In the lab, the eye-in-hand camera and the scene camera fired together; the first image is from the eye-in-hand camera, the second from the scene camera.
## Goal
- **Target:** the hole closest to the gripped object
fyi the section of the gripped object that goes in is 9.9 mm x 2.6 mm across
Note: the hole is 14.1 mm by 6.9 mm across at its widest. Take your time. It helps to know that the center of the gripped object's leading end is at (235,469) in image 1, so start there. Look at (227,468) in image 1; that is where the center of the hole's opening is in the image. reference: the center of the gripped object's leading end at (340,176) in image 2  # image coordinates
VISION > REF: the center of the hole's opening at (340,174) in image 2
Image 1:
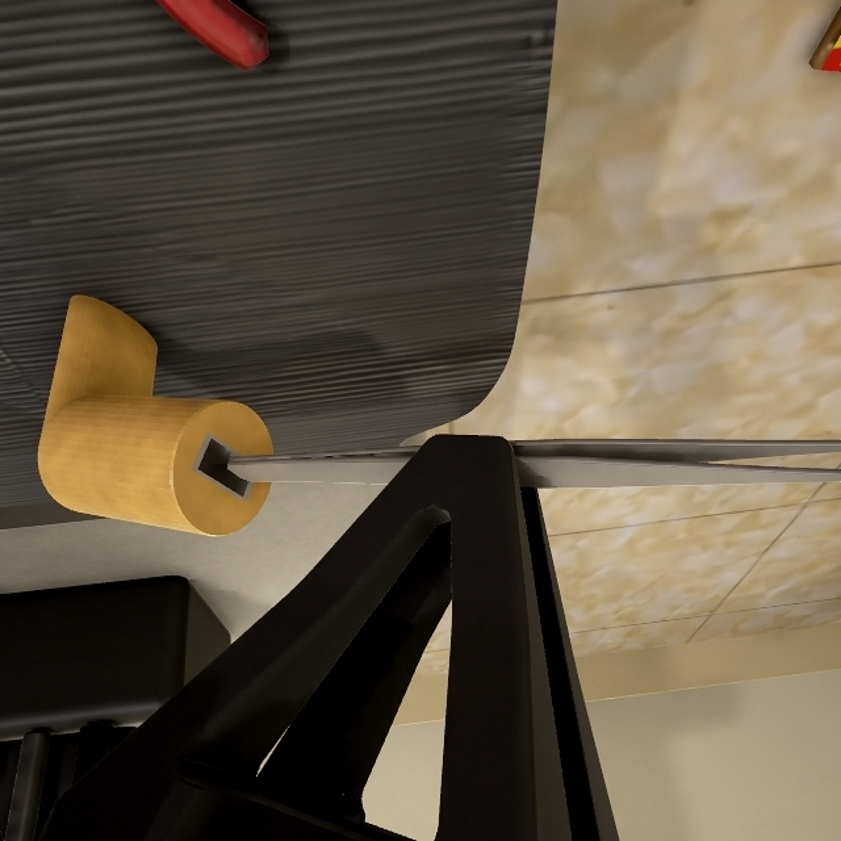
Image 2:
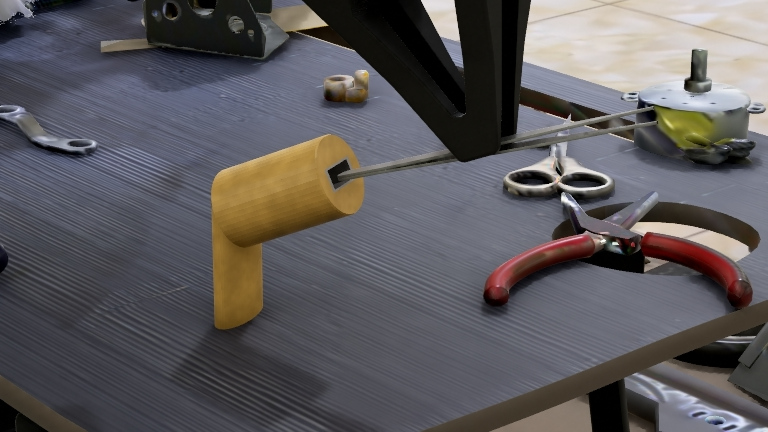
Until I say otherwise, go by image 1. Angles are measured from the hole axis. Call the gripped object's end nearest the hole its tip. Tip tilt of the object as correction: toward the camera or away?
As correction, the tip should be tilted 3° away from the camera.
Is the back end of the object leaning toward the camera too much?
No
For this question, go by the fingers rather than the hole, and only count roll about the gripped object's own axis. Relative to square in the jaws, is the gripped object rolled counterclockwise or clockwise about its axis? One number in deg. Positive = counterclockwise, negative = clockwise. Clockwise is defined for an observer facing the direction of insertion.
+1
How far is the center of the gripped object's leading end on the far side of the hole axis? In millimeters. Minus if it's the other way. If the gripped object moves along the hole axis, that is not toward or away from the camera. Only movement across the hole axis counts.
+1.6
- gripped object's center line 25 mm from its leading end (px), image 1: (334,467)
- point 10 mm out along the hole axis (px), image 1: (263,472)
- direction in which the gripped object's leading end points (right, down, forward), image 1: [-0.88, 0.04, 0.47]
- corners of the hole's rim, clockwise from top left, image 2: (327,170), (346,159), (353,177), (335,189)
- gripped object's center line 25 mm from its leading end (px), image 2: (404,164)
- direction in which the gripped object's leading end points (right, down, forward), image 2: [-0.85, 0.15, 0.50]
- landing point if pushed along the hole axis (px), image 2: (339,177)
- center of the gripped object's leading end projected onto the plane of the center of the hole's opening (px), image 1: (233,469)
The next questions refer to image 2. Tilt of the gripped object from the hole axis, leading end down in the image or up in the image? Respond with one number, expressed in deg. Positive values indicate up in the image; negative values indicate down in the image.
+6
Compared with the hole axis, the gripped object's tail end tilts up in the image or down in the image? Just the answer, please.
down
